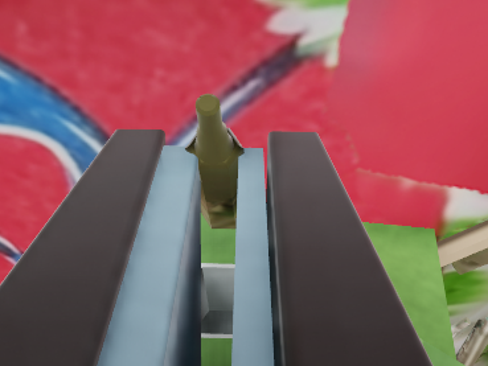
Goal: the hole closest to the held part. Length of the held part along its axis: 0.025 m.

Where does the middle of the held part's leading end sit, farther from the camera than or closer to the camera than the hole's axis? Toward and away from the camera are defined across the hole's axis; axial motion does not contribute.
Farther
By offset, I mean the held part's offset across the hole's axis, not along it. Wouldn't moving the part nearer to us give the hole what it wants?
Yes
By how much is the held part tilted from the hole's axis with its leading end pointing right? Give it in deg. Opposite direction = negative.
1
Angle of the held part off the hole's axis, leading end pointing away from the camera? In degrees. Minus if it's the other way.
8
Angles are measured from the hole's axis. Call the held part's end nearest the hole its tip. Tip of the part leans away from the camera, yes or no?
Yes
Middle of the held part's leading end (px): (224, 212)
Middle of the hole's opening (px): (225, 300)
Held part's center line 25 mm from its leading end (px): (207, 103)
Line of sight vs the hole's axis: 20°
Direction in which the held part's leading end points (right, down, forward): [0.03, 0.33, 0.94]
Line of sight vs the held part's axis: 18°
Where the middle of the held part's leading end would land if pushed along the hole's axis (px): (229, 269)
